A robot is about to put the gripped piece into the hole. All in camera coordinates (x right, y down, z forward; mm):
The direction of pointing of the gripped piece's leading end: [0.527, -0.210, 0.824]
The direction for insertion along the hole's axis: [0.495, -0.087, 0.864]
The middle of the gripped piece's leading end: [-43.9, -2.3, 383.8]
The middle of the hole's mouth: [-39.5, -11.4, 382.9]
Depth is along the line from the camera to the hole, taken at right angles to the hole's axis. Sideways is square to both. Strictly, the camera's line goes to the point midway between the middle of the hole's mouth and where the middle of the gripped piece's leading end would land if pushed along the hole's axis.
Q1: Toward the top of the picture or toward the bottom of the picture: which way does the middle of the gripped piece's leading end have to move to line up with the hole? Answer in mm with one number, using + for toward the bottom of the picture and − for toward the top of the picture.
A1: -8.5

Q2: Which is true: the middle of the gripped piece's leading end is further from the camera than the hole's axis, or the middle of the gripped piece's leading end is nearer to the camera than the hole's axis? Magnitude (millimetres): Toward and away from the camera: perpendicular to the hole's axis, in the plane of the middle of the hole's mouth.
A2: further, 5.0 mm

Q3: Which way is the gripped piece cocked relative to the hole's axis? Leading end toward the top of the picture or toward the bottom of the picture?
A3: up

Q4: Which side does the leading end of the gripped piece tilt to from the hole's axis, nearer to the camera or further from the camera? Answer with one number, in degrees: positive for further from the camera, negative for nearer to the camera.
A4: -3
